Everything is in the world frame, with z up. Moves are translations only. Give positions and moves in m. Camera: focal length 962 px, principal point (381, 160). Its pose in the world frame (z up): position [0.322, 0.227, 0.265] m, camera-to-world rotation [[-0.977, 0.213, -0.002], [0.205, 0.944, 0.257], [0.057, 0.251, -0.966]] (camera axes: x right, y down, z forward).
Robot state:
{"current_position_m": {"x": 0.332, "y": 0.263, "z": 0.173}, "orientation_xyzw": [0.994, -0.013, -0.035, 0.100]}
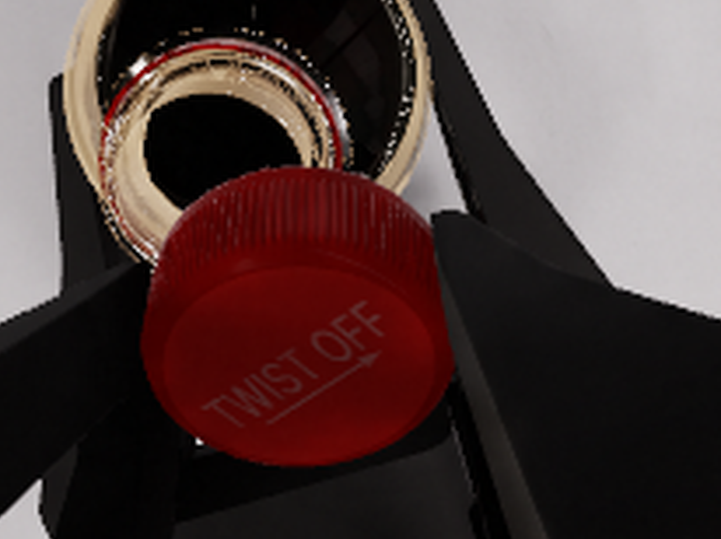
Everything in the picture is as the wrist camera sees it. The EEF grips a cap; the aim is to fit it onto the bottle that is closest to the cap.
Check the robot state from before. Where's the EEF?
{"x": 0.332, "y": 0.263, "z": 0.173}
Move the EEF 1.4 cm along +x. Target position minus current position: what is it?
{"x": 0.014, "y": 0.000, "z": 0.000}
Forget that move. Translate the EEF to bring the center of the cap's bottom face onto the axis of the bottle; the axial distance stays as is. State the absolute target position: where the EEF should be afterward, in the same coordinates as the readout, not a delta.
{"x": 0.341, "y": 0.254, "z": 0.173}
